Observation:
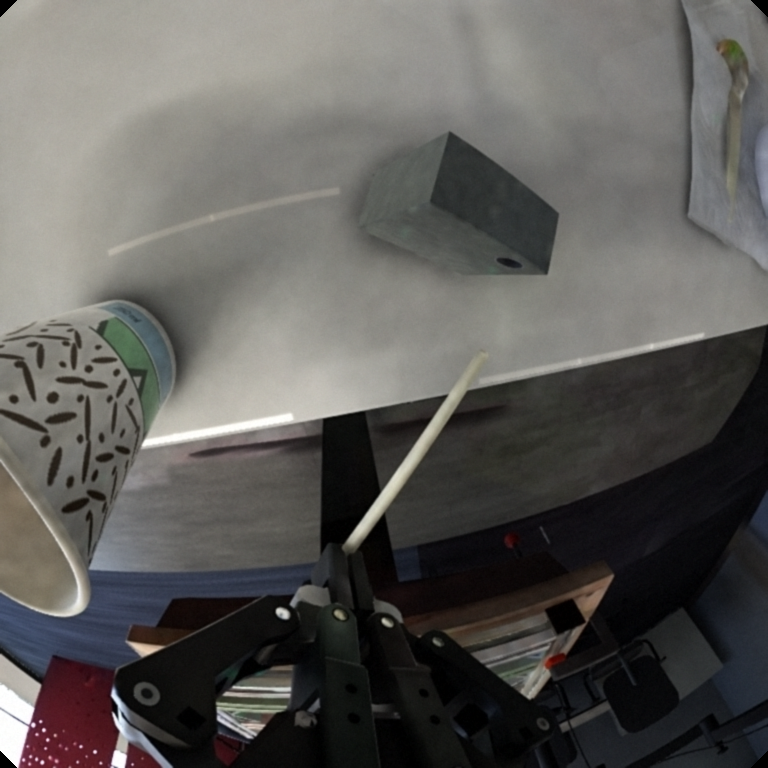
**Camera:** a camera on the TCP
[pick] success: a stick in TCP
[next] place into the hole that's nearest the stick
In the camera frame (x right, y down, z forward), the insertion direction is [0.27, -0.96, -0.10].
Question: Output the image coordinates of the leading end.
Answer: [484, 351]

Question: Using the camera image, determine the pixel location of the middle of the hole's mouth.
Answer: [509, 263]

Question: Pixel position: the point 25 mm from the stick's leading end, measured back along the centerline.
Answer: [442, 415]

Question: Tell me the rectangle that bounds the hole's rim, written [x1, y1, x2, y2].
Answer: [496, 257, 522, 268]

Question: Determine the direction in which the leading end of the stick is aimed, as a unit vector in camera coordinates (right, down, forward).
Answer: [0.49, -0.82, -0.29]

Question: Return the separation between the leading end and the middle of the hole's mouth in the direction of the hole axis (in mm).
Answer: 29.2

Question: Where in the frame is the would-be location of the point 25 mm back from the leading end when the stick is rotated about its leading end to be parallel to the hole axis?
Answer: [462, 427]

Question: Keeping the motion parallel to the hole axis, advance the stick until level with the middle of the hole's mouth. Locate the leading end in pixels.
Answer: [506, 263]

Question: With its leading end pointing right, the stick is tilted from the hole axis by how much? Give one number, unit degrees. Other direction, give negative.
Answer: 17

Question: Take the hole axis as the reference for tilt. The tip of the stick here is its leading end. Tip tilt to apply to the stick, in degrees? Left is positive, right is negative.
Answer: +17°

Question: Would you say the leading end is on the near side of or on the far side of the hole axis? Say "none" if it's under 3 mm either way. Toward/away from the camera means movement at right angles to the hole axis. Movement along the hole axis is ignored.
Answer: none

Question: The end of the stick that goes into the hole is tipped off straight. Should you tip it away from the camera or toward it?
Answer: away

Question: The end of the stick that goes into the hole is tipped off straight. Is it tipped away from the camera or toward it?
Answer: toward
